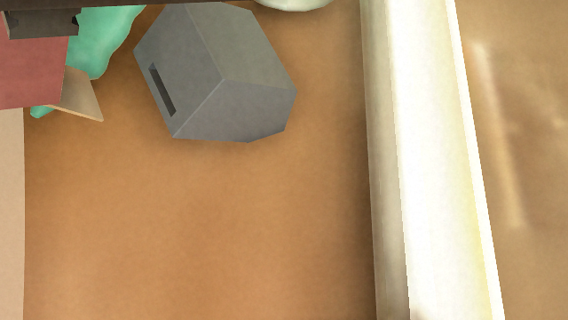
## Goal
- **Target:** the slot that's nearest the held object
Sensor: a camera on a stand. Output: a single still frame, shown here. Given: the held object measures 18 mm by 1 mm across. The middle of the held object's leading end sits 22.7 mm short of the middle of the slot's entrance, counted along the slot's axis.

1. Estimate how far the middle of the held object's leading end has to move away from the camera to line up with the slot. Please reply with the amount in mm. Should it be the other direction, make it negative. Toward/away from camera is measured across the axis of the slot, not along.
-1.8

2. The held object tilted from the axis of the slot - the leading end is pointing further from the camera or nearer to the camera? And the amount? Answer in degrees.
5.9° further

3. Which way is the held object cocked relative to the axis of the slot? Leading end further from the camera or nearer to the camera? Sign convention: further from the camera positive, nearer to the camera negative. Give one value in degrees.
5.9

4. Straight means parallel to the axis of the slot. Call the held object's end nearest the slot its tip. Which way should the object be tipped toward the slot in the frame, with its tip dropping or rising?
rising

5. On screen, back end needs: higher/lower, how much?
Lower, 9.5°

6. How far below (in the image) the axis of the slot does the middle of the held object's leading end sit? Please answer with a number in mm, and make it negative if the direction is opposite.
4.6

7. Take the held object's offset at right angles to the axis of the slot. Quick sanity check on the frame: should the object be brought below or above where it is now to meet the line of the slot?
Above
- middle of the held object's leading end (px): [94, 96]
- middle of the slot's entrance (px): [161, 89]
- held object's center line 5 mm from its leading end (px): [80, 92]
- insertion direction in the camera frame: [0.65, 0.02, 0.76]
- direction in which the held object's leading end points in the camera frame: [0.54, 0.17, 0.82]
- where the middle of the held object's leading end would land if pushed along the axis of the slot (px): [156, 103]
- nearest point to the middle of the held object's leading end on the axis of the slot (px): [99, 81]
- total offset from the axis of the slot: 5.0 mm
